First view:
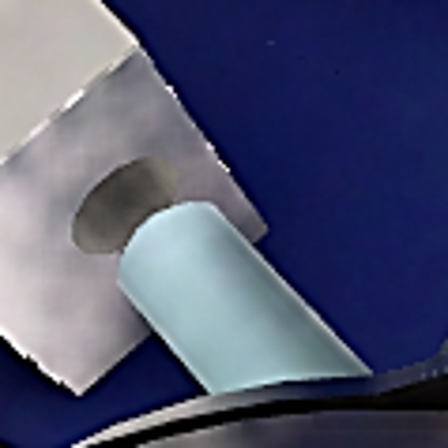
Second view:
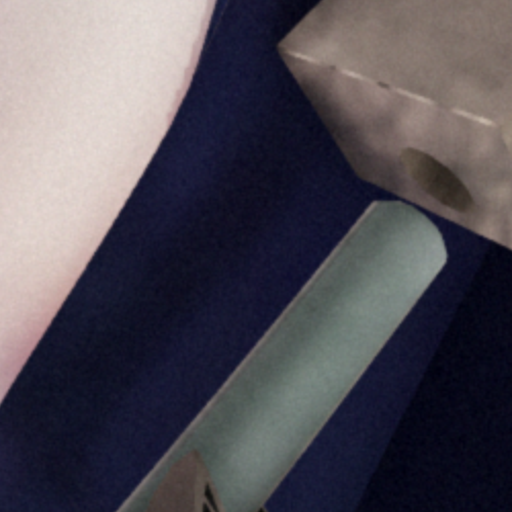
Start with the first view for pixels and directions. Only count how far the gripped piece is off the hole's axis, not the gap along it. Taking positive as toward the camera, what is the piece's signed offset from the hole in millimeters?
+2 mm
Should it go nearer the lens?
No
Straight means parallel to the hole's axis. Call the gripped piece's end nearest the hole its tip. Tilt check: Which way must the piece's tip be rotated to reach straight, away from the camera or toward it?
The tip must be rotated 1.8° toward the camera.
